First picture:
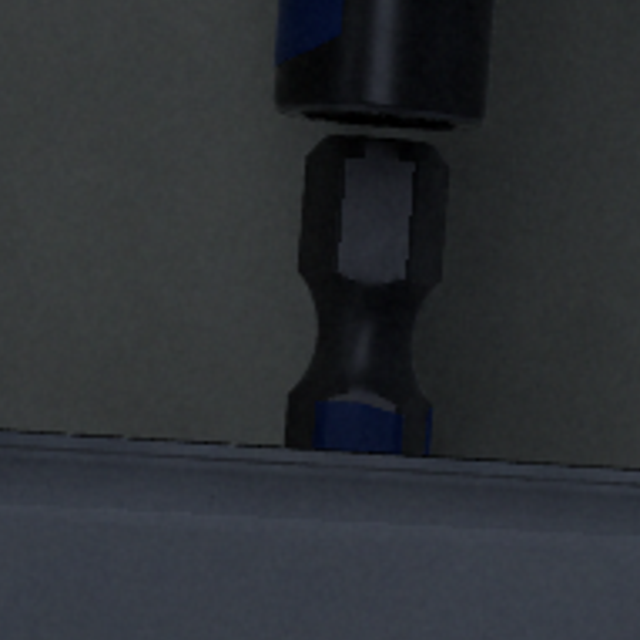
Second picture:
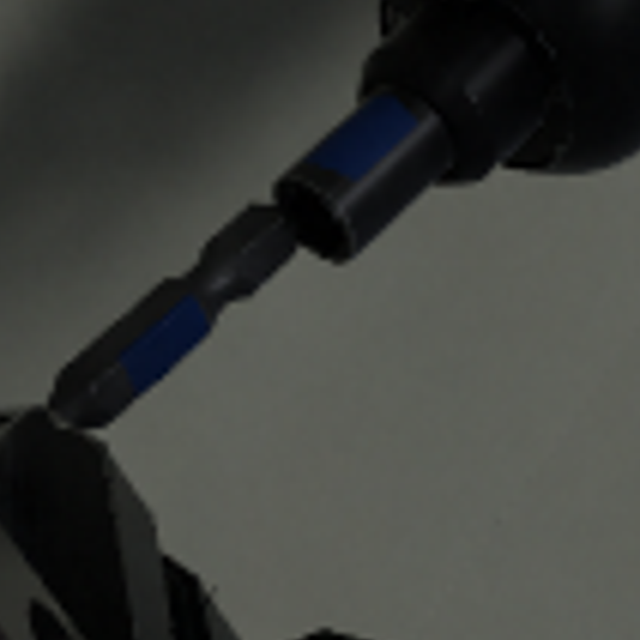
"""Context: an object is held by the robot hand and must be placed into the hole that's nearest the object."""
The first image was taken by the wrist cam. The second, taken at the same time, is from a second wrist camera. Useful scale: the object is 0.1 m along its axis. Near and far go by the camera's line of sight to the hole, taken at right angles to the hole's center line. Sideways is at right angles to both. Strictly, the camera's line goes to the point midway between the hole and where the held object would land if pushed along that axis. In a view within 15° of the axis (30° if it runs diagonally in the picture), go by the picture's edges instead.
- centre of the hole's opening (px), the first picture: (379, 119)
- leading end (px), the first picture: (379, 139)
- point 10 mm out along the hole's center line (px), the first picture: (362, 329)
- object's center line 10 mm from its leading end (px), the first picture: (364, 343)
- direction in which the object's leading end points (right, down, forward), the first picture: [0.08, -1.00, 0.03]
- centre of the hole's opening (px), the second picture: (312, 221)
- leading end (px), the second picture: (277, 226)
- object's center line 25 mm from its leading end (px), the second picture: (89, 393)
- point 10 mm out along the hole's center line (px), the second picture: (240, 287)
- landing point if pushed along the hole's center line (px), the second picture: (282, 221)
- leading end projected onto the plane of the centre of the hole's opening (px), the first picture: (380, 126)
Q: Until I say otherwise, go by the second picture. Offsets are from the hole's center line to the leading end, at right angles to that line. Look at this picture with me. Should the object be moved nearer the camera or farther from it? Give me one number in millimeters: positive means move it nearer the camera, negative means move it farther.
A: +4.5 mm
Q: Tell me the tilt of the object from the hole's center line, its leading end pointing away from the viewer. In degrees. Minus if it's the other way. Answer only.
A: -0.9
